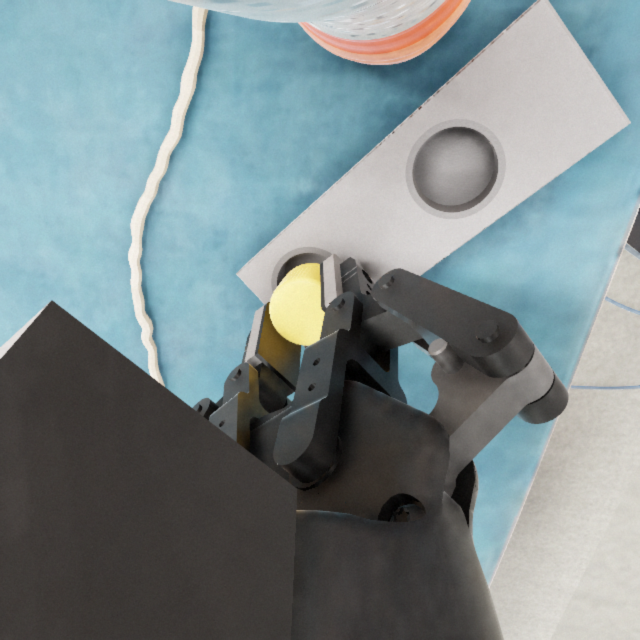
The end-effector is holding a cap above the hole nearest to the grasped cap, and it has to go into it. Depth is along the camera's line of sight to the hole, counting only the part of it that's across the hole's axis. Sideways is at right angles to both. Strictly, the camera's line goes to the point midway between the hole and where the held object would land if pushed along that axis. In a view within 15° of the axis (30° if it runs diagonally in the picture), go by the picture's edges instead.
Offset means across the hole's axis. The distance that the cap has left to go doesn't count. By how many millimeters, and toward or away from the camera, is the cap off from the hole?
2.0 mm away from the camera.
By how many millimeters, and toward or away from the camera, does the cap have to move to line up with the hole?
2.0 mm toward the camera.
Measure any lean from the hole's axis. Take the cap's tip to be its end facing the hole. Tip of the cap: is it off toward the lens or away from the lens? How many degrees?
Away from the lens, 4°
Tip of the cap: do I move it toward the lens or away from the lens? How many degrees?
Toward the lens, 4°
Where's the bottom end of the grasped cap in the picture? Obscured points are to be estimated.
[313, 296]
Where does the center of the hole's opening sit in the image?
[311, 286]
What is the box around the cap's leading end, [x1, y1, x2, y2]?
[280, 263, 347, 328]
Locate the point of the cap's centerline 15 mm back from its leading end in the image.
[306, 308]
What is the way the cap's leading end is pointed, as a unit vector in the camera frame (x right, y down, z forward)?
[0.17, -0.36, 0.92]
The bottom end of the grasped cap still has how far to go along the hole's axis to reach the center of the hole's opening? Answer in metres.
0.0030 m
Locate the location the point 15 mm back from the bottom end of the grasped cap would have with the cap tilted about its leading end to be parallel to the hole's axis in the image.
[305, 311]
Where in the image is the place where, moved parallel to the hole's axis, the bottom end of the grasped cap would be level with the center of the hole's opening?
[315, 294]
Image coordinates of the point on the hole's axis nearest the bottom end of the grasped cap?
[309, 289]
